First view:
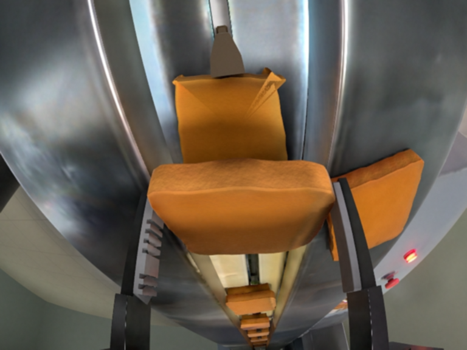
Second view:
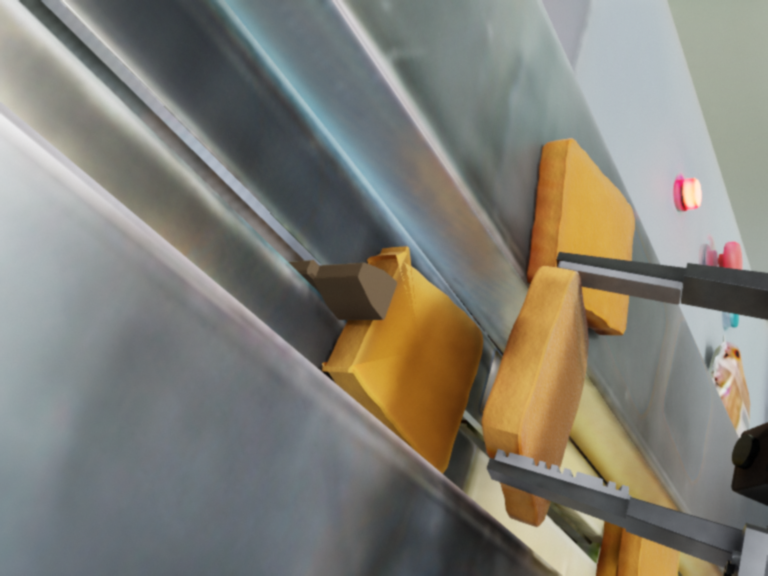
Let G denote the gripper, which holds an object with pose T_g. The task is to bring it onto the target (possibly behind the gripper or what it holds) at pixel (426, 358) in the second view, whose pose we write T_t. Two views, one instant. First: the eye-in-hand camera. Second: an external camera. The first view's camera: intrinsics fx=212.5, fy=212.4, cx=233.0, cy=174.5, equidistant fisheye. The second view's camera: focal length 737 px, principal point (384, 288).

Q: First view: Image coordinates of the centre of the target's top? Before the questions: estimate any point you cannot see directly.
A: (234, 140)

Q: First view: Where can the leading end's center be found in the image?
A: (246, 211)

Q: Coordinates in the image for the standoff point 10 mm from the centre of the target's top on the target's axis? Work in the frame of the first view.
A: (235, 149)

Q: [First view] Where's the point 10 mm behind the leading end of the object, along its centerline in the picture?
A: (247, 228)

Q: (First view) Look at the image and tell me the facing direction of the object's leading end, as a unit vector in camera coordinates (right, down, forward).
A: [-0.01, -0.83, 0.56]

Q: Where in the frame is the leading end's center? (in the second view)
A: (526, 389)

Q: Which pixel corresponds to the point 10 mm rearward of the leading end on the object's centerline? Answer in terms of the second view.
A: (551, 395)

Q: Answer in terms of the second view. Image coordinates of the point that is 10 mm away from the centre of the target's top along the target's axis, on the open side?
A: (448, 359)

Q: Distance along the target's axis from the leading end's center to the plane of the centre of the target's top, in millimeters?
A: 30.8 mm

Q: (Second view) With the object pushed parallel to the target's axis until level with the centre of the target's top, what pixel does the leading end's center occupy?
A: (458, 385)

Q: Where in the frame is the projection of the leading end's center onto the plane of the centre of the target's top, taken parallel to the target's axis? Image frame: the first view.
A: (242, 175)

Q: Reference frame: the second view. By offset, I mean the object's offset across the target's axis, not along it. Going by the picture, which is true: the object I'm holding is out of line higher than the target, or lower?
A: lower

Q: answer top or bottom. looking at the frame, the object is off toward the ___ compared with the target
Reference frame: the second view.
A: bottom

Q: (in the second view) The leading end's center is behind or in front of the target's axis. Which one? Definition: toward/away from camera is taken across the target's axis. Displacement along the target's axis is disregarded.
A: Behind

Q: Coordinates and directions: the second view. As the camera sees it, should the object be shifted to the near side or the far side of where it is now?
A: the near side

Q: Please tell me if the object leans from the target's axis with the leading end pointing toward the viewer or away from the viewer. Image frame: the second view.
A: Toward

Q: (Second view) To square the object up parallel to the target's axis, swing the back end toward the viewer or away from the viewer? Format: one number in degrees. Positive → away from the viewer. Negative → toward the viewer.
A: -12.7

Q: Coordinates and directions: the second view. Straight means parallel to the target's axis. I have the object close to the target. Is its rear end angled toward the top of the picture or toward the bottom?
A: Bottom

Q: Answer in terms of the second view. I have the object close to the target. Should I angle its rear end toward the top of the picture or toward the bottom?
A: Top
